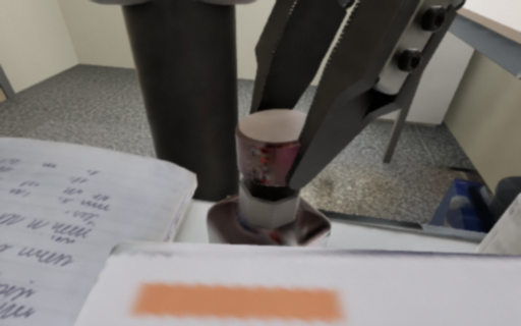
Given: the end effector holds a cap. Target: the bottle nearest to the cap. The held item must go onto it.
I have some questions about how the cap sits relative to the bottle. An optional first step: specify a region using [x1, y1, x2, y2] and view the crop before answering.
[210, 100, 350, 240]
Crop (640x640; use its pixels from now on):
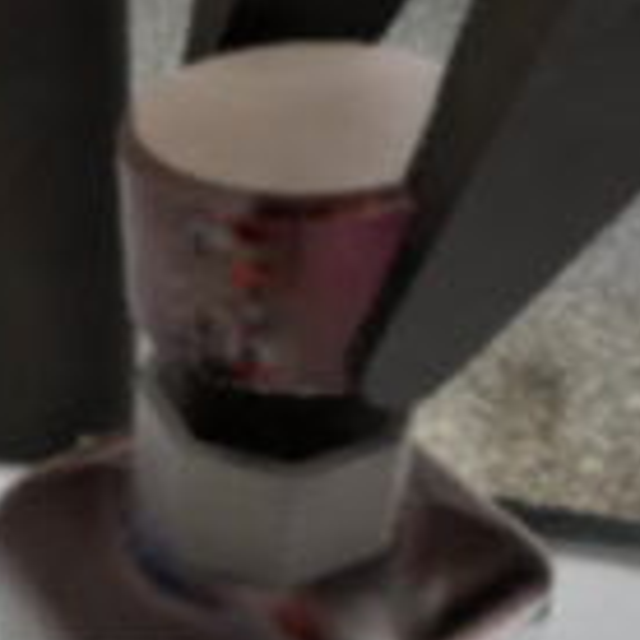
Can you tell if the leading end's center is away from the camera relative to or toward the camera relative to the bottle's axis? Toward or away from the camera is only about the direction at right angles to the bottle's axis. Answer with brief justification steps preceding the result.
Leading end at [310, 291], bottle at [278, 374]
Gap along the axis ≈ 7.1 mm
Pushed straight on, it lands at [304, 363]
Its miss has a component of 13.2 px away from the camera
Scale that way ≈ 8.25 px/mm
Offset = 13.2 / 8.25 = 1.6 mm
Answer: Away
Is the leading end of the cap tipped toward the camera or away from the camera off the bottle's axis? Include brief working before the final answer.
If it were straight, the cap would be seen about 53° from end-on
It's seen about 58° from end-on
Its upper end leans 58 - 53 = 5° away from the camera, so its leading end points toward the camera
Answer: Toward
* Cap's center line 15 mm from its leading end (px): [310, 109]
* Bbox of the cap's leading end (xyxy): [130, 205, 493, 400]
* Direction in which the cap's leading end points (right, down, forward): [0.03, 0.85, 0.53]
